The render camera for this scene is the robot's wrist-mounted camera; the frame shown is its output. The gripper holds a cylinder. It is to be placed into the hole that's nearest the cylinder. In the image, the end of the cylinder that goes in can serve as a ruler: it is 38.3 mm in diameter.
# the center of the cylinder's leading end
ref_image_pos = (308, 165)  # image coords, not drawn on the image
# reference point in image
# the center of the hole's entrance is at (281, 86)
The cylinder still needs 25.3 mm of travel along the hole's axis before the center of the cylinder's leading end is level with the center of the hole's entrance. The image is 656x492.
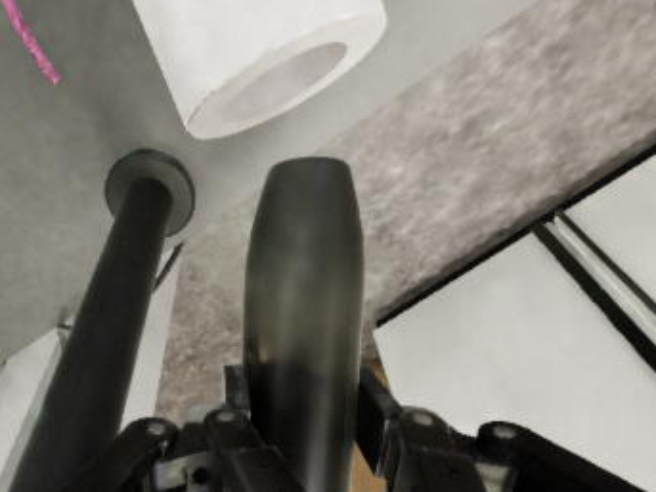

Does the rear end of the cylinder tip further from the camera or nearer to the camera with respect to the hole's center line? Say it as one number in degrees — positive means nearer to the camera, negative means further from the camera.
+8
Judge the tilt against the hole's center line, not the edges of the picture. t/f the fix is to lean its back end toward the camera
false
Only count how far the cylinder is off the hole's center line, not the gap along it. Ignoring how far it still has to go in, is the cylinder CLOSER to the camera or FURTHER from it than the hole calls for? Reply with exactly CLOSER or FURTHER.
CLOSER
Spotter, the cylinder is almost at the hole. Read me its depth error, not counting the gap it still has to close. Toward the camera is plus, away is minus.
+4 mm
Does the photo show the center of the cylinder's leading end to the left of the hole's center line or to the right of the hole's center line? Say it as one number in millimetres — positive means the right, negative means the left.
-1
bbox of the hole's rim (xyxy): [221, 42, 347, 122]
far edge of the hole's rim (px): (287, 102)
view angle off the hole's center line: 75 degrees
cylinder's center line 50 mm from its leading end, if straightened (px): (362, 311)
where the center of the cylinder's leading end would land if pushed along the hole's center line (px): (278, 84)
